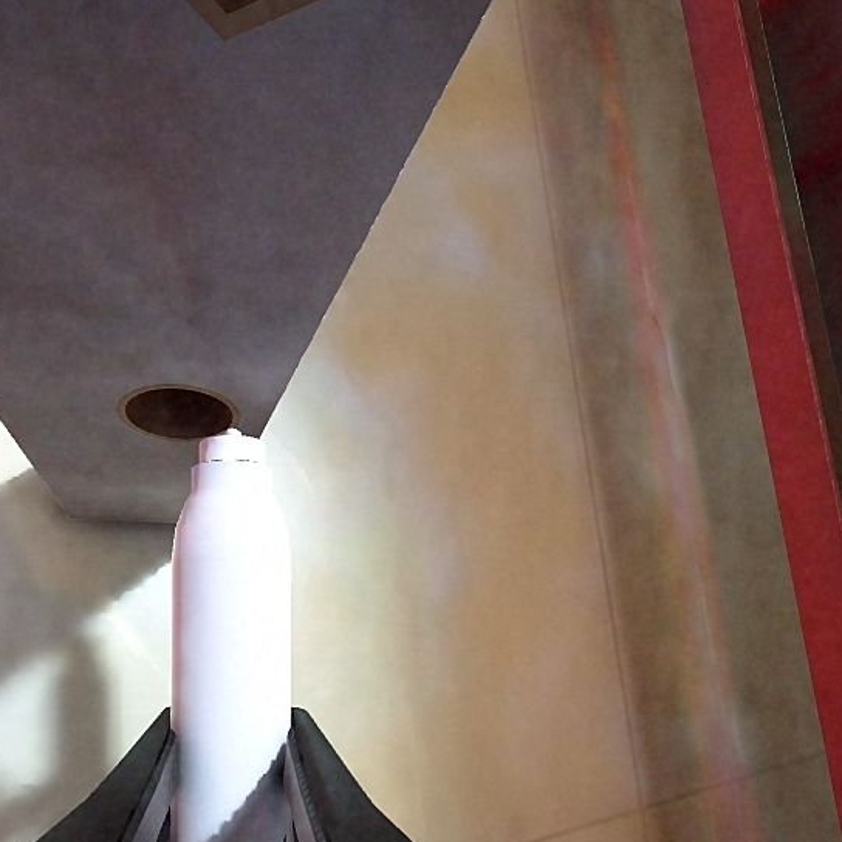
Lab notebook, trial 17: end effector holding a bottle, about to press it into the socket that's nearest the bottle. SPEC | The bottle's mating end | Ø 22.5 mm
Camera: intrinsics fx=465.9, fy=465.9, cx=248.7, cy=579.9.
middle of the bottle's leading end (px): (232, 428)
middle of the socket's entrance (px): (179, 416)
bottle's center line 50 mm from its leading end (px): (231, 687)
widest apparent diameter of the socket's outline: 108 px
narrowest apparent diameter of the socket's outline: 50 px
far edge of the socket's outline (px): (182, 438)
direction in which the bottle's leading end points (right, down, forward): [0.01, -1.00, -0.01]
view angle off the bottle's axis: 72°
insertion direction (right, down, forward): [0.00, -0.99, 0.12]
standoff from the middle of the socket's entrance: 7.9 mm
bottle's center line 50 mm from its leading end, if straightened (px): (231, 693)
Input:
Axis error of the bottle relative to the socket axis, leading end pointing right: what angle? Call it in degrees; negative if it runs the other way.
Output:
0
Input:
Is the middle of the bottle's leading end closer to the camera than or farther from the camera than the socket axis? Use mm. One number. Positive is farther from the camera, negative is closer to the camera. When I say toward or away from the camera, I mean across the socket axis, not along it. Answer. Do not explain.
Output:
-12.1
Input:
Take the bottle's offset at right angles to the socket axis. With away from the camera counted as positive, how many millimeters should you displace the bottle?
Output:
12.1 mm
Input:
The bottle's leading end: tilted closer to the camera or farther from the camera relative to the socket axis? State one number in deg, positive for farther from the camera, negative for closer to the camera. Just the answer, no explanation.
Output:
-7
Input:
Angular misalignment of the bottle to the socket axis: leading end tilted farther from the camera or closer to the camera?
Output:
closer
